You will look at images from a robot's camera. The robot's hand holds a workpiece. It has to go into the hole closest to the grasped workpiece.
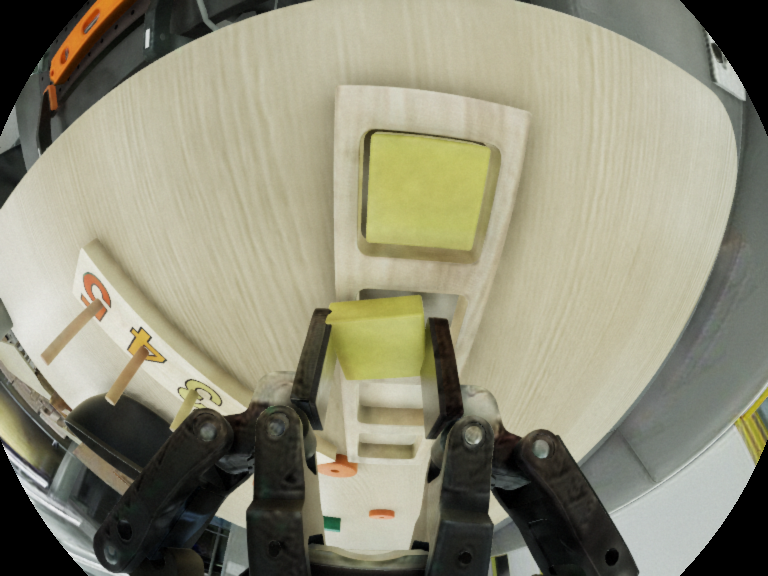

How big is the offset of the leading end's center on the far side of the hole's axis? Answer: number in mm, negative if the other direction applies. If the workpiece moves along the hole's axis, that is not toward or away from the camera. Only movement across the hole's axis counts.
-2.8
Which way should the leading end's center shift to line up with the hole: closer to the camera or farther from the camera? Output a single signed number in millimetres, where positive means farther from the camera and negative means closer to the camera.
2.8
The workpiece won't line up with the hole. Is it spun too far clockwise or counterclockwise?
It's spun 11.5° too far counterclockwise.
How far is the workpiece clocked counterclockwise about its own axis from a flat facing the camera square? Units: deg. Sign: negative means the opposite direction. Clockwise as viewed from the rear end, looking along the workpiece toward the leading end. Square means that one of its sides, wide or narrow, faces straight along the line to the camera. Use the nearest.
9.7
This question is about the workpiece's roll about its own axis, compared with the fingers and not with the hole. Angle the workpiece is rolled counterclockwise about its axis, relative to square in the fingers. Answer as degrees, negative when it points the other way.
11.5
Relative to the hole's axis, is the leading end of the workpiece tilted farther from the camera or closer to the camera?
Closer
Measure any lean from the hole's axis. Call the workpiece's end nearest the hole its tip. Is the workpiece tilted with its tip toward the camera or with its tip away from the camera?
It's tilted 2.6° with its tip toward the camera.
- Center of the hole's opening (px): (408, 334)
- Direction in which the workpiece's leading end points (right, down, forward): [0.02, -0.59, 0.81]
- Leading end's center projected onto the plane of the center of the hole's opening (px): (380, 329)
